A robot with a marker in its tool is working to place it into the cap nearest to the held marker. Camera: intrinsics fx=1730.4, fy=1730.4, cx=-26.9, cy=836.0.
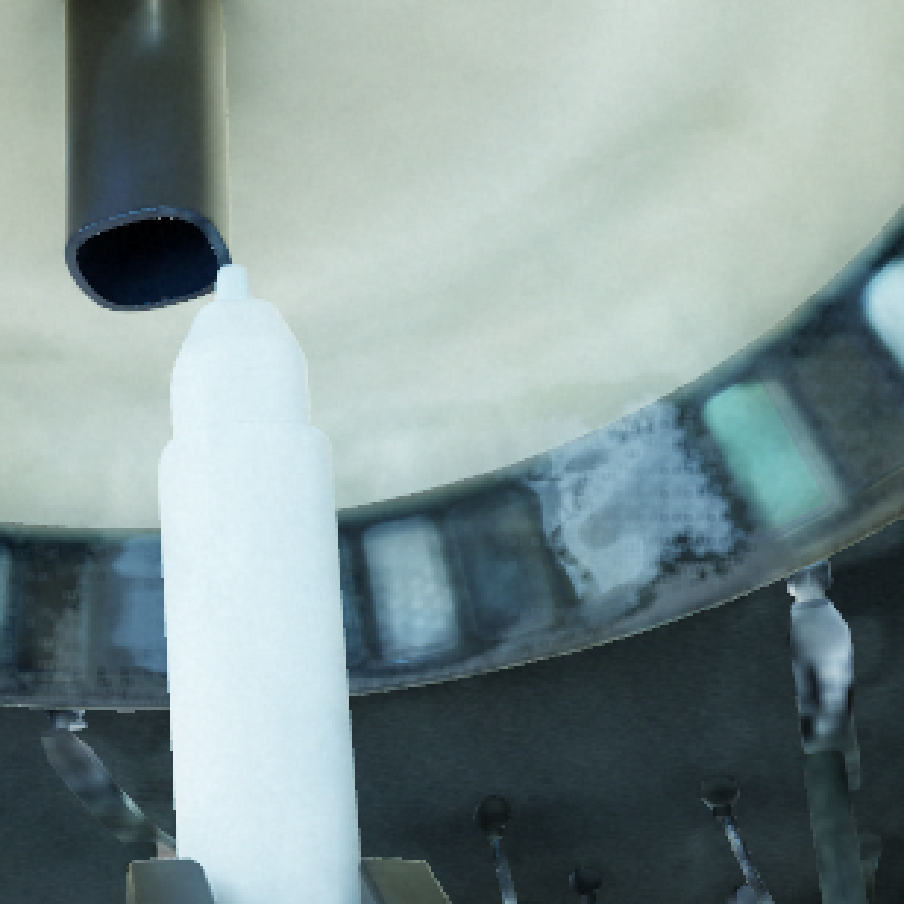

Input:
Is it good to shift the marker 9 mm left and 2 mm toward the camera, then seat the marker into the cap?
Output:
Yes. It's already straight, so go ahead.

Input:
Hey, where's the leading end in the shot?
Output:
(231, 269)

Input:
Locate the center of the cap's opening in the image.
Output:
(148, 262)

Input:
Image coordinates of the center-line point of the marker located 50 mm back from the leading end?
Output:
(256, 676)

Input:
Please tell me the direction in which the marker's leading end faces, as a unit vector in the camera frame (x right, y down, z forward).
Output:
[0.00, -0.95, 0.32]

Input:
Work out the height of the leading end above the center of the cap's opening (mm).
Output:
0 mm

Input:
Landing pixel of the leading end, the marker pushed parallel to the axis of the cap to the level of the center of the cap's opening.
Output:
(231, 266)

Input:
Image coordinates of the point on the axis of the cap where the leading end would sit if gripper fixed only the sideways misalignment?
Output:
(148, 265)

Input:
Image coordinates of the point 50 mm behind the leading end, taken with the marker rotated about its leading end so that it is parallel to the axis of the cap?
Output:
(249, 681)
